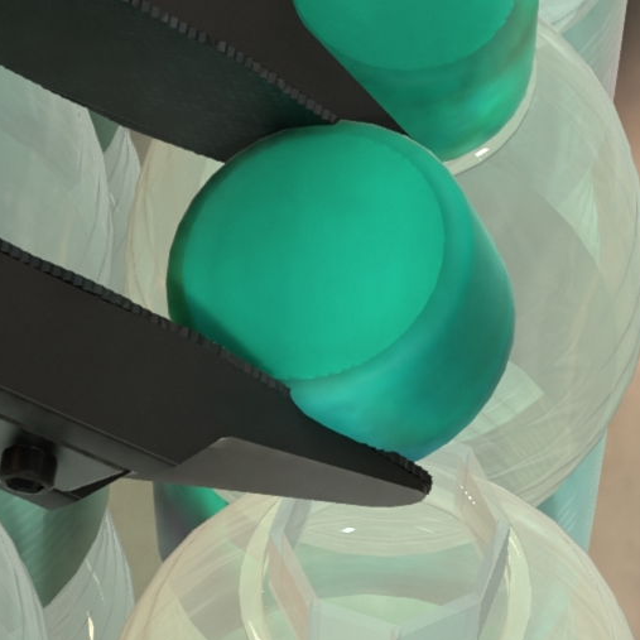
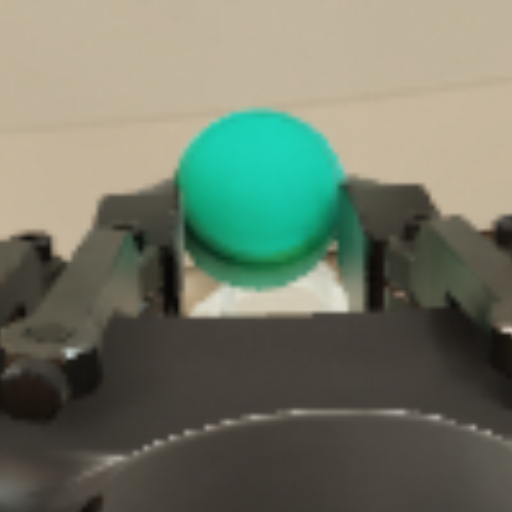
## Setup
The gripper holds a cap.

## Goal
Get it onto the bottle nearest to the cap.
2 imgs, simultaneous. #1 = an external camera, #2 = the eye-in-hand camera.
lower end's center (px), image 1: [364, 334]
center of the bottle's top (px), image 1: [389, 527]
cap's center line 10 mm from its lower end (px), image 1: [335, 290]
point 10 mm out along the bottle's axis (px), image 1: [392, 486]
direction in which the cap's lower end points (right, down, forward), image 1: [0.26, 0.39, 0.89]
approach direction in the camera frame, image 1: [-0.04, 0.42, 0.90]
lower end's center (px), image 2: [256, 213]
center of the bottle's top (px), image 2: [277, 289]
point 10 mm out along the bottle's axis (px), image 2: [276, 266]
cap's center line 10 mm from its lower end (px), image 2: [258, 197]
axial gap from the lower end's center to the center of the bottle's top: 37 mm
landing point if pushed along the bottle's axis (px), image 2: [263, 306]
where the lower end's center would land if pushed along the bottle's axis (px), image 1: [355, 494]
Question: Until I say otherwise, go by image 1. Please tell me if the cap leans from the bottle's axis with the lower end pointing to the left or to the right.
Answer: right
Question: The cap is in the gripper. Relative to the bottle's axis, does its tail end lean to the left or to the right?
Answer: left
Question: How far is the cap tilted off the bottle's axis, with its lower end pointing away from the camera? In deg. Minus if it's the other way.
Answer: 2
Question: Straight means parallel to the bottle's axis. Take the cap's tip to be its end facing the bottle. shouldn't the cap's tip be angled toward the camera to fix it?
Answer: yes
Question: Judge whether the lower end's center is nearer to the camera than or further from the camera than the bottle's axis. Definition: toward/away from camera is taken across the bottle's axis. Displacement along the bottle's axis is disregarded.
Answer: further
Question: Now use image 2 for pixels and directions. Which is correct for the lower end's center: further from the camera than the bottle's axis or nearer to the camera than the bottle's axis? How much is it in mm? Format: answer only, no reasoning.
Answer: nearer, 4 mm
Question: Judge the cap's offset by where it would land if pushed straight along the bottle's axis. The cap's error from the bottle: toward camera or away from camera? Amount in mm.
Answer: Toward camera, 4 mm.
